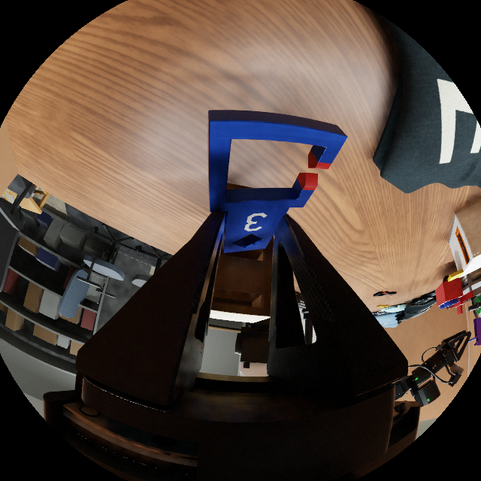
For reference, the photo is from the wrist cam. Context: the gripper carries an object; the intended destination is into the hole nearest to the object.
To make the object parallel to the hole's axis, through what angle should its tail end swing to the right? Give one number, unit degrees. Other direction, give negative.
1.2

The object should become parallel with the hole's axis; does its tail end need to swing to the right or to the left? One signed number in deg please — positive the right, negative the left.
1.2
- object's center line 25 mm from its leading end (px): (250, 226)

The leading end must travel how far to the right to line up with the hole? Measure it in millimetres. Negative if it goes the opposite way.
0.0

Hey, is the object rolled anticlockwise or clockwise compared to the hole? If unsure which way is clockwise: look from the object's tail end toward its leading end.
anticlockwise
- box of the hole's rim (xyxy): [218, 242, 263, 260]

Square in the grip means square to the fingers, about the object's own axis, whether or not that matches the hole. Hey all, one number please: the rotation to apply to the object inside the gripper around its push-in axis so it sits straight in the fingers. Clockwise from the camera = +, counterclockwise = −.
14.5°
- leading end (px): (243, 246)

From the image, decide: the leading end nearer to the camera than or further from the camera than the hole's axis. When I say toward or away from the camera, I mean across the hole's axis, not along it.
further

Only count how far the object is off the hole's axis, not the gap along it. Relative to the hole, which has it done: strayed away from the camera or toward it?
away
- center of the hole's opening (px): (241, 251)
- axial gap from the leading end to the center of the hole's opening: 2.5 mm

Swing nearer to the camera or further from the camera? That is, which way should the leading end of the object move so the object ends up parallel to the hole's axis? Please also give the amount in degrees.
4.3° nearer
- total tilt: 4.5°
